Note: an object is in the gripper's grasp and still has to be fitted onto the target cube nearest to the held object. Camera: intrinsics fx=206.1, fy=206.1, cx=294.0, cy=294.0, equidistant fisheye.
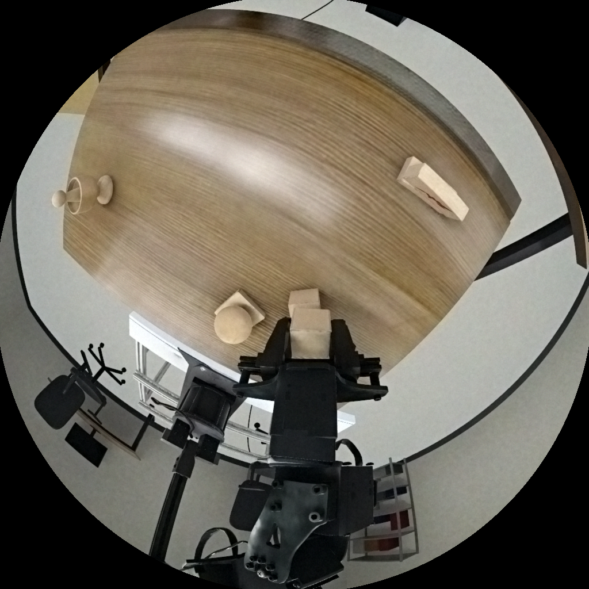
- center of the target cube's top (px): (305, 315)
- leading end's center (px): (311, 323)
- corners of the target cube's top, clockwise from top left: (287, 304), (319, 301), (322, 325), (292, 328)
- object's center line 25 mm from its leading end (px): (310, 342)
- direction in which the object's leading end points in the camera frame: [0.09, -0.48, 0.87]
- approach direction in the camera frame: [0.07, -0.46, 0.88]
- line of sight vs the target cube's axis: 33°
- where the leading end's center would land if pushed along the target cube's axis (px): (311, 310)
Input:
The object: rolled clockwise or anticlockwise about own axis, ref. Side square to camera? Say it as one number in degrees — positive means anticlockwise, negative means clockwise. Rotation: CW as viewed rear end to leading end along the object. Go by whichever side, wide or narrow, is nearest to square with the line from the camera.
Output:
-2
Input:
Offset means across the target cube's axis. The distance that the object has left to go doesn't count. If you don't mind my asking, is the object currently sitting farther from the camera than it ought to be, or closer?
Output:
closer
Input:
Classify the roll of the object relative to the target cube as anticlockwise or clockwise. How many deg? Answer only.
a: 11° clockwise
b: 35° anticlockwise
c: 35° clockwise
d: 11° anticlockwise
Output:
a
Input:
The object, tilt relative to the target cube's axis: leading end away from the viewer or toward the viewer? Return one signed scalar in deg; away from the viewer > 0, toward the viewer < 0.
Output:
-1
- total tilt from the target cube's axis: 1°
